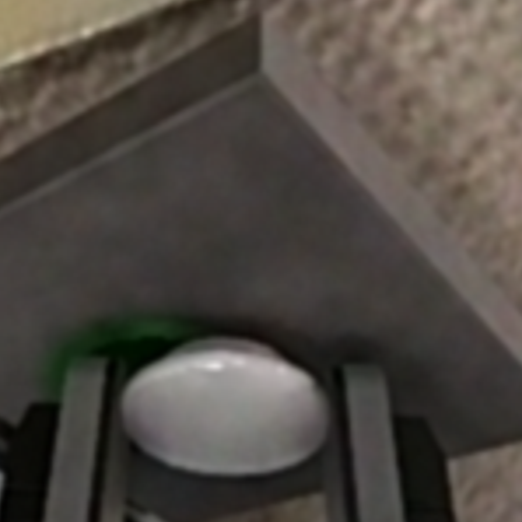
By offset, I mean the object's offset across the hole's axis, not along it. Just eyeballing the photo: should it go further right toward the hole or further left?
It should go further left.
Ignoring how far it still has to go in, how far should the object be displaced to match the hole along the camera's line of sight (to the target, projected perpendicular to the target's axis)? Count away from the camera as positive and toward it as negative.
+11.5 mm
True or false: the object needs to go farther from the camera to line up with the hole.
True
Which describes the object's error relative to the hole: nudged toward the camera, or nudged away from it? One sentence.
It's nudged toward the camera.
